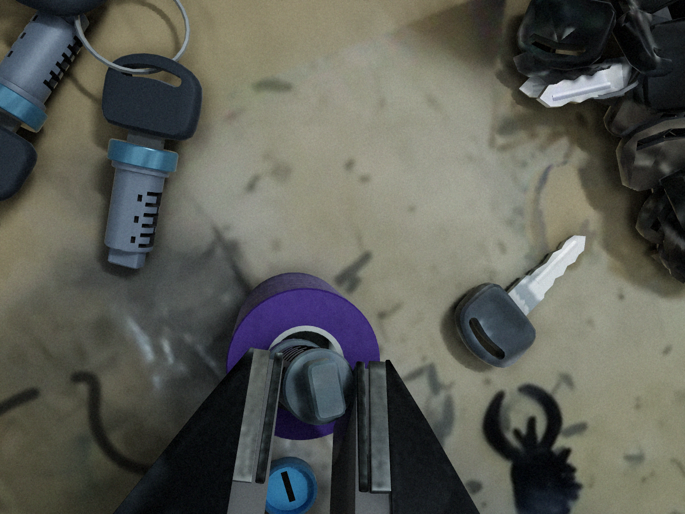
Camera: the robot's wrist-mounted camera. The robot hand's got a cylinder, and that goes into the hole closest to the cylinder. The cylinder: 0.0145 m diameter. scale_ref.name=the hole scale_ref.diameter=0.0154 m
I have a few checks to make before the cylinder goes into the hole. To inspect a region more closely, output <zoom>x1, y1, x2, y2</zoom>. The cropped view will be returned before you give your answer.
<zoom>210, 280, 400, 470</zoom>
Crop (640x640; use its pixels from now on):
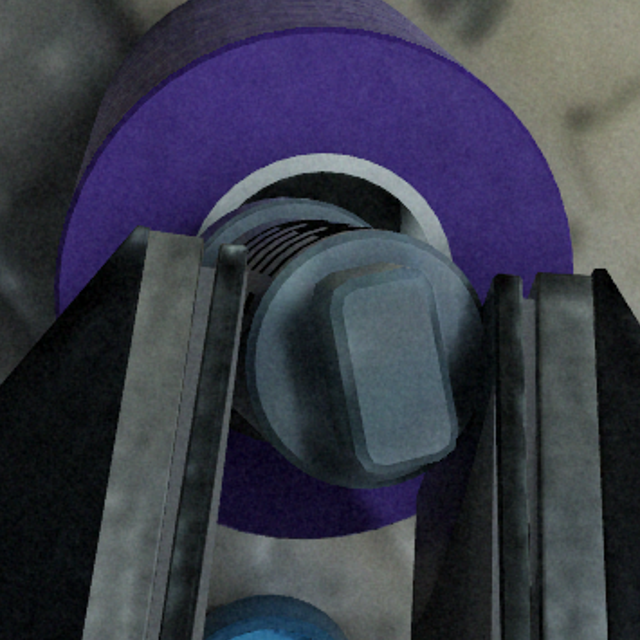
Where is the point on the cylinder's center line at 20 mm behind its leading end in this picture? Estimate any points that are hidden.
(347, 346)
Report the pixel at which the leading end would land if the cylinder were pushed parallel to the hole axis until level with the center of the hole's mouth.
(278, 296)
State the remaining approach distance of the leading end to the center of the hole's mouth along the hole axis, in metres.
0.004 m
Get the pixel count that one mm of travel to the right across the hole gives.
15.3
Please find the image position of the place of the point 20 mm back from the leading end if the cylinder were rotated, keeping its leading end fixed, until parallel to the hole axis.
(303, 421)
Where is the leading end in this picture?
(281, 313)
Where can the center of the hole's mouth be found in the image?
(320, 287)
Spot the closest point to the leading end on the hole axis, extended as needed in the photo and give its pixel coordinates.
(325, 303)
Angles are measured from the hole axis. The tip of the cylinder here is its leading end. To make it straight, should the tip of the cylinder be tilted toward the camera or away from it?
The tip should be tilted 9° toward the camera.
